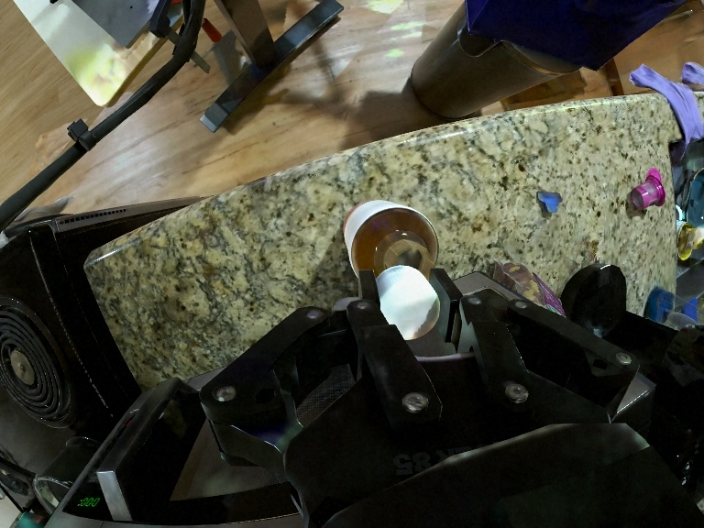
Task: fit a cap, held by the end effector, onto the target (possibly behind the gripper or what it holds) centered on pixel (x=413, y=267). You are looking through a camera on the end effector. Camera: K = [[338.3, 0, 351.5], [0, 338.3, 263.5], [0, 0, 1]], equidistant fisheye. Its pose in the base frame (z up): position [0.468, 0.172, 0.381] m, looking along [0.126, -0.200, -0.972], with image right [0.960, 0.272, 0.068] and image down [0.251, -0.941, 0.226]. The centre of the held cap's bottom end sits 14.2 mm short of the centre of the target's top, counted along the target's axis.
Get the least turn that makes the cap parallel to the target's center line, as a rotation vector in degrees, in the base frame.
[-6, 1, 0]

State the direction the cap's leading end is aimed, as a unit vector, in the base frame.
[0.02, 0.10, -1.00]

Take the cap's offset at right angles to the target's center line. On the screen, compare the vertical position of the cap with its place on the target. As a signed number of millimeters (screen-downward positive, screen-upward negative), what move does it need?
-10.0 mm

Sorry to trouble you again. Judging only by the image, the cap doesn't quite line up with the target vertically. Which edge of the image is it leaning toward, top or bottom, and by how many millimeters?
Bottom, 10.0 mm

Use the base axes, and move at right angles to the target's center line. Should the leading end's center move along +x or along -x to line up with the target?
+x

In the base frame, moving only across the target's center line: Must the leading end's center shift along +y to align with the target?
yes

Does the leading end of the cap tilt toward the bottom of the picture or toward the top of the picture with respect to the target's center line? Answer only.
up

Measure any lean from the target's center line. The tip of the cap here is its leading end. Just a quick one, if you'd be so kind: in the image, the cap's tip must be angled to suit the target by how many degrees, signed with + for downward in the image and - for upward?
+5°

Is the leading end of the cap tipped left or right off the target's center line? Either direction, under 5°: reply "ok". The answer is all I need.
ok

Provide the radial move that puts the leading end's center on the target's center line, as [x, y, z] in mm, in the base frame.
[6.9, 12.4, 0.0]

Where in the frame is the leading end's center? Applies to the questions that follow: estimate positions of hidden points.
(400, 293)

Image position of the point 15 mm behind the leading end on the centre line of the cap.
(404, 305)

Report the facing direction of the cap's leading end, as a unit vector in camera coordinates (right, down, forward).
[-0.02, -0.31, 0.95]

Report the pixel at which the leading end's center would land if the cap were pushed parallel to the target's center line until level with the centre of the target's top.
(394, 285)
